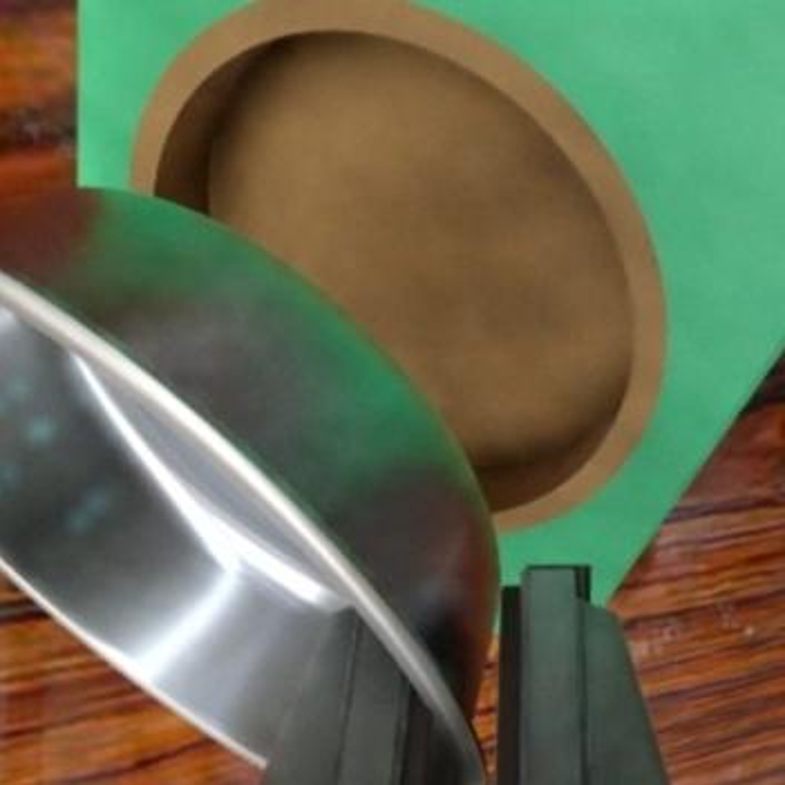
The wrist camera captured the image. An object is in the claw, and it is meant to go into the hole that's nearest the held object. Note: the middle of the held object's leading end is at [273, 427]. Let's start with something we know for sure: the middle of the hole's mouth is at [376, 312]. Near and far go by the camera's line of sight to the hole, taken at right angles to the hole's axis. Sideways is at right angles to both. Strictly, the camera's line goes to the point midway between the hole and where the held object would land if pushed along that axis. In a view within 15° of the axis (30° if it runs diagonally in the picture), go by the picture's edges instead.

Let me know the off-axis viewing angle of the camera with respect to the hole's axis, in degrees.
39 degrees

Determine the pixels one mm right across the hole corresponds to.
7.8

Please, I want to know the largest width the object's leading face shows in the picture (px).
555 px

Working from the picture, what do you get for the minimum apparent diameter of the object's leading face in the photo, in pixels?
245 px

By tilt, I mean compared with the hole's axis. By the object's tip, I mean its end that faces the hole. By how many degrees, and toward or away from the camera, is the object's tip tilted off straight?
15 degrees, toward the camera.

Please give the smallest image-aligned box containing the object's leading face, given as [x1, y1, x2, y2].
[63, 186, 502, 606]

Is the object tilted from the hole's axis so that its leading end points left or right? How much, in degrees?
right, 1 degree

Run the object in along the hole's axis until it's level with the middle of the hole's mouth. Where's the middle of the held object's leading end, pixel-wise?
[396, 295]

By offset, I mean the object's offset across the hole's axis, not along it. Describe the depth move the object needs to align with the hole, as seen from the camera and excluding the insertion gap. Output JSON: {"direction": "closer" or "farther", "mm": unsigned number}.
{"direction": "farther", "mm": 4}

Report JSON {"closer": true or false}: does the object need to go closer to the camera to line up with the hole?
{"closer": false}

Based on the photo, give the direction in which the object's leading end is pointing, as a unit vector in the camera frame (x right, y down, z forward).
[0.52, -0.68, 0.51]

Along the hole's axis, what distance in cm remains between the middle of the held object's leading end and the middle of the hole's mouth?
3.0 cm

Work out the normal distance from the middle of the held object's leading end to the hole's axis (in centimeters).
0.4 cm
